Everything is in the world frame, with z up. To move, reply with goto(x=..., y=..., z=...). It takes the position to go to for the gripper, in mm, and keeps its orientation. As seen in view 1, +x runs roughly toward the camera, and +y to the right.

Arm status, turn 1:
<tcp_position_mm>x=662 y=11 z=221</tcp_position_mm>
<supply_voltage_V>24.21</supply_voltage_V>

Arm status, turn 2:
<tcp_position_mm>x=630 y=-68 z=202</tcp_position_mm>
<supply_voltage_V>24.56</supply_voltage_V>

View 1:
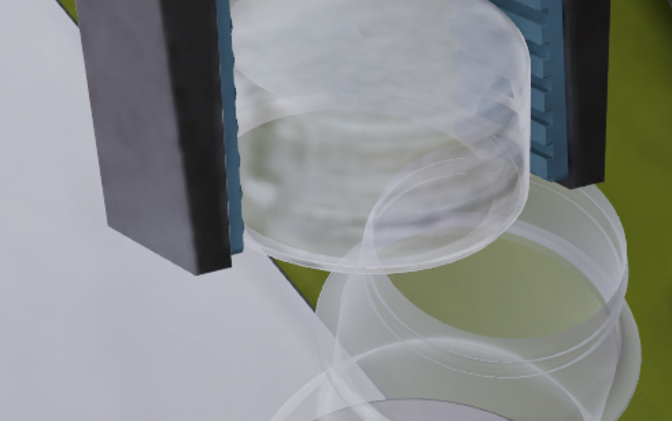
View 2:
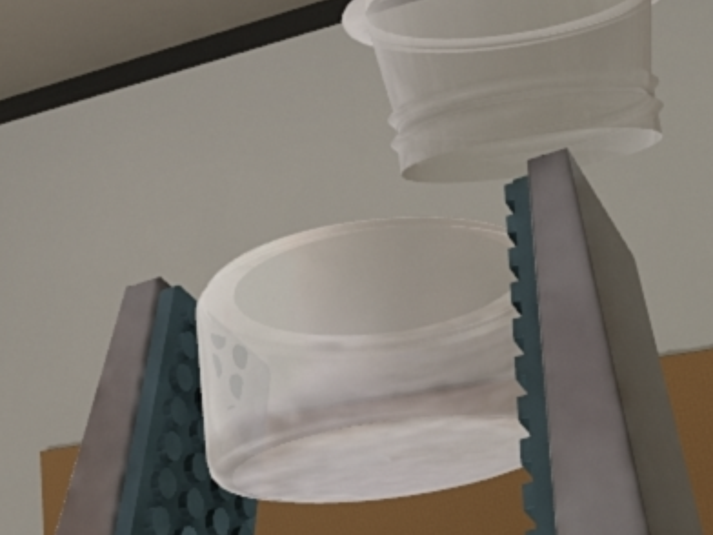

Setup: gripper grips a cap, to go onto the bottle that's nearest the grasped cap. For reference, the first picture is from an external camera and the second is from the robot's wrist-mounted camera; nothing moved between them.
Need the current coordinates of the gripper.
x=630 y=-68 z=202

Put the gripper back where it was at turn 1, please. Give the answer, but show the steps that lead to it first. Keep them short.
Now at x=630 y=-68 z=202
Move by x=32 y=79 z=19
x: 630 + 32 = 662
y: -68 + 79 = 11
z: 202 + 19 = 221
Answer: goto(x=662, y=11, z=221)

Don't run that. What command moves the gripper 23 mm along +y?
goto(x=630, y=-45, z=202)
